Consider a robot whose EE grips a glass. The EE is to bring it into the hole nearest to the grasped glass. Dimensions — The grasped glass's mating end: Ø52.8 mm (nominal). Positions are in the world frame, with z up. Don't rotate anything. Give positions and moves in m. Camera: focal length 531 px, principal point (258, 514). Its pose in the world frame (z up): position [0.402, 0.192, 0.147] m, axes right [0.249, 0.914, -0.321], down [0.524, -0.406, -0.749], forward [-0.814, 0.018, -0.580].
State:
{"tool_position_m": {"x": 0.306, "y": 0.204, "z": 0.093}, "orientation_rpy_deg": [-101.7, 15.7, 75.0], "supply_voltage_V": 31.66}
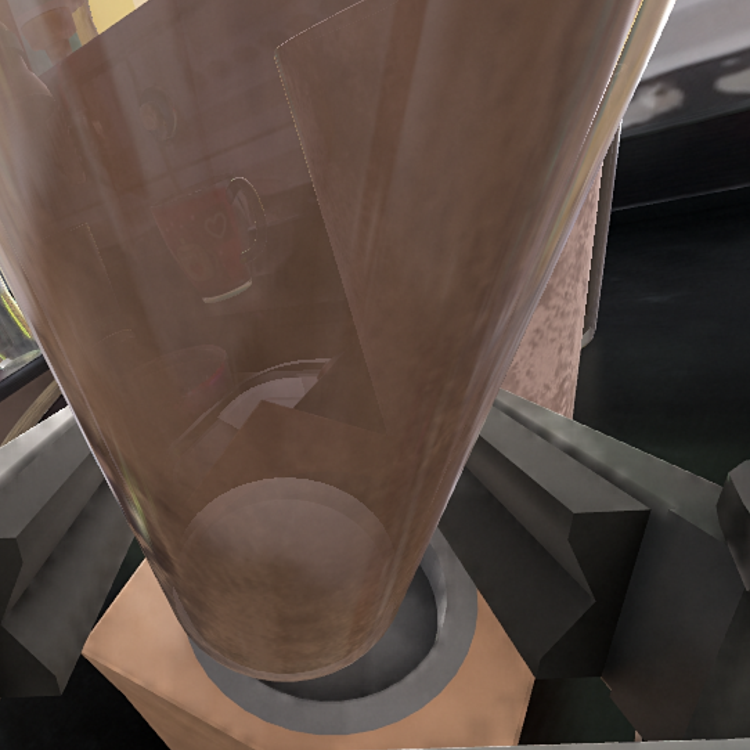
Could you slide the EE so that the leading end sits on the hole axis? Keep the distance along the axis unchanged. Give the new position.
{"x": 0.308, "y": 0.213, "z": 0.091}
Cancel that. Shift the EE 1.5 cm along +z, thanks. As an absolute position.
{"x": 0.306, "y": 0.204, "z": 0.108}
